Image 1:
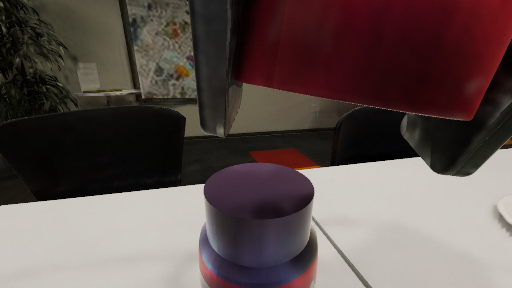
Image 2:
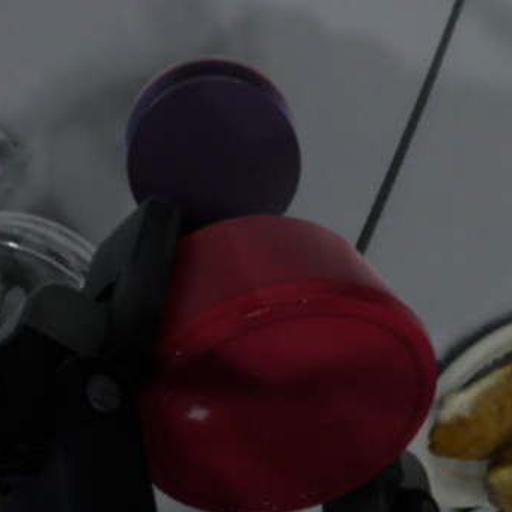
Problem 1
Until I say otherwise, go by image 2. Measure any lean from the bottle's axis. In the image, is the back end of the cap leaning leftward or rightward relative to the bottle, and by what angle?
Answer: Rightward, 6°
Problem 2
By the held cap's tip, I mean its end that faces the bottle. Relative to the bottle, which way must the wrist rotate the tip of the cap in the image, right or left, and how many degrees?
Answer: Right, 6 degrees
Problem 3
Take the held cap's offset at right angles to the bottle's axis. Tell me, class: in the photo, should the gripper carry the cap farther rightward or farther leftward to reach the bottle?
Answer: It should carry it farther leftward.
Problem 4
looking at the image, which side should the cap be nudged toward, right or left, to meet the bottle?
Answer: left
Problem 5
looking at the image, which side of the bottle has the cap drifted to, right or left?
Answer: right
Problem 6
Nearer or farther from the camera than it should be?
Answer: farther
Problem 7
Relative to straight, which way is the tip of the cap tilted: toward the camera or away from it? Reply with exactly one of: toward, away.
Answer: toward
